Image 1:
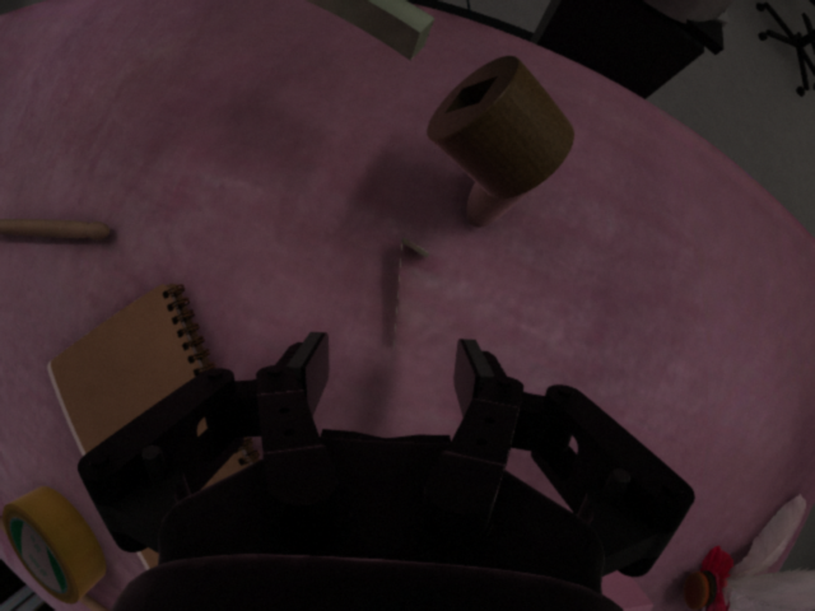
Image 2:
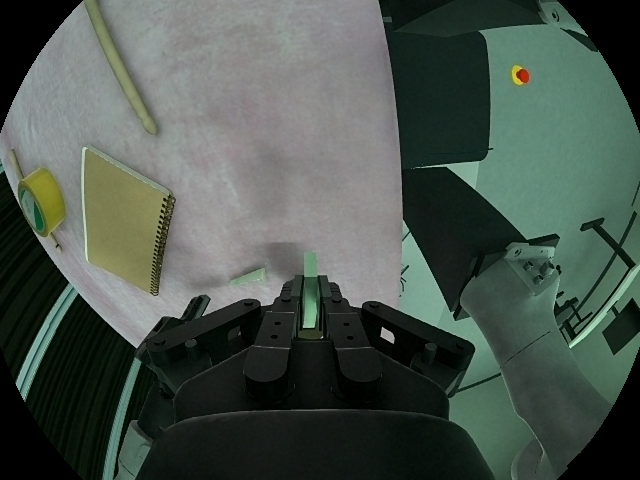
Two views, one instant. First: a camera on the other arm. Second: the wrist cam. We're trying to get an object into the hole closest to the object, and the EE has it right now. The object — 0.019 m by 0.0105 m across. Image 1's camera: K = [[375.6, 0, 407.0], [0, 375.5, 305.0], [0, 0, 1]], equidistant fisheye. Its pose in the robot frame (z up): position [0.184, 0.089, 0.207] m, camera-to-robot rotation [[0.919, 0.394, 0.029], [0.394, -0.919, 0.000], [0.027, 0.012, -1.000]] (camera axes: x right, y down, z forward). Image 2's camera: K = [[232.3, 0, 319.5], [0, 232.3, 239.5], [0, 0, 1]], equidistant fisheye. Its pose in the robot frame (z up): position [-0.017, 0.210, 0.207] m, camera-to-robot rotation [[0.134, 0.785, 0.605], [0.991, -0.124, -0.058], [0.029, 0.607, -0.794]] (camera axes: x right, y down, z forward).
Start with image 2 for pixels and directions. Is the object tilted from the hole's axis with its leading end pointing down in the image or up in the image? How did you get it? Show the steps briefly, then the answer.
Leading end at (308, 317)
50 mm back along its center line: (309, 287)
If it were straight, that would be at (307, 312)
The difference has a component of 25.6 px up in the image
At about 1.43 px/mm, that's 25.6 / 1.43 = 17.9 mm
Its rear end leans asin(17.9 / 50) = 21° that way, so its leading end points down in the image
Answer: Down
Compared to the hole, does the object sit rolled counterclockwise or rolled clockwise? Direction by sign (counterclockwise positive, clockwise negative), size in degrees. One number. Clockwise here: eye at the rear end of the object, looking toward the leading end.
1
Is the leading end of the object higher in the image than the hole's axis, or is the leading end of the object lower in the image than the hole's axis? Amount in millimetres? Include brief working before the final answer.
Leading end at (308, 317), hole at (307, 317)
Gap along the axis ≈ 29.2 mm
Pushed straight in, it lands at (308, 320)
Its miss has a component of 2.6 px down in the image
Scale that way ≈ 0.98 px/mm
Offset = 2.6 / 0.98 = 2.7 mm
Answer: 2.7 mm lower
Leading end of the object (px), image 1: (422, 40)
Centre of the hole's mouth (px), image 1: (470, 95)
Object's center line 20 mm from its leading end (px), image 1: (377, 14)
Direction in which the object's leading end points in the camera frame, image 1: [0.82, 0.55, 0.17]
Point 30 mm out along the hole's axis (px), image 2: (306, 314)
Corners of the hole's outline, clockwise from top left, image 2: (299, 305), (314, 305), (315, 329), (299, 329)
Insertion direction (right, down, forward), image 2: [-0.03, 0.40, 0.91]
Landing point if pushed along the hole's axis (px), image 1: (476, 91)
